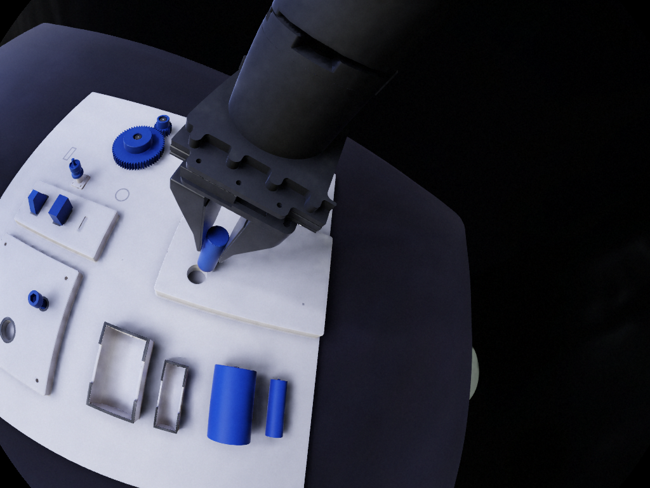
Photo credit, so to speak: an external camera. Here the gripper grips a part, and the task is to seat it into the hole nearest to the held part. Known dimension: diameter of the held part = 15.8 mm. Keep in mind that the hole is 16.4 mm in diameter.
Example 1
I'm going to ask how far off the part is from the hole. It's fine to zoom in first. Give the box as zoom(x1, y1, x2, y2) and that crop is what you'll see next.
zoom(150, 210, 250, 310)
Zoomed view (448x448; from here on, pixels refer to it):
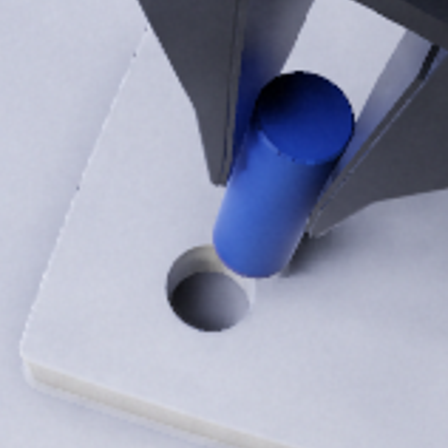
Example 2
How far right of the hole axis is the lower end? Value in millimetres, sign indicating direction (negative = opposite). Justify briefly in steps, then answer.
Lower end at (253, 239), hole at (210, 287)
Gap along the axis ≈ 4.0 mm
Pushed straight in, it lands at (252, 247)
Its miss has a component of 37.6 px right
Scale that way ≈ 5.24 px/mm
Offset = 37.6 / 5.24 = 7.2 mm
Final answer: 7.2
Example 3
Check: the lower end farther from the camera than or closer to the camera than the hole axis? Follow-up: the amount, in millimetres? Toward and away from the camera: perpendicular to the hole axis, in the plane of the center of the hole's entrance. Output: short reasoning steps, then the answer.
Lower end at (253, 239), hole at (210, 287)
Gap along the axis ≈ 4.0 mm
Pushed straight in, it lands at (252, 247)
Its miss has a component of 44.8 px farther from the camera
Scale that way ≈ 5.05 px/mm
Offset = 44.8 / 5.05 = 8.9 mm
Final answer: farther, 8.9 mm
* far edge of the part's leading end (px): (257, 200)
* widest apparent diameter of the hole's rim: 89 px
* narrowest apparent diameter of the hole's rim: 85 px
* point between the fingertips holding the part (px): (276, 177)
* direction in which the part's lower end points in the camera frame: [-0.53, 0.44, 0.72]
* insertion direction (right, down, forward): [-0.45, 0.44, 0.78]
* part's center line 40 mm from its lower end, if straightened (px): (268, 141)
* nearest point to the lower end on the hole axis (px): (210, 280)
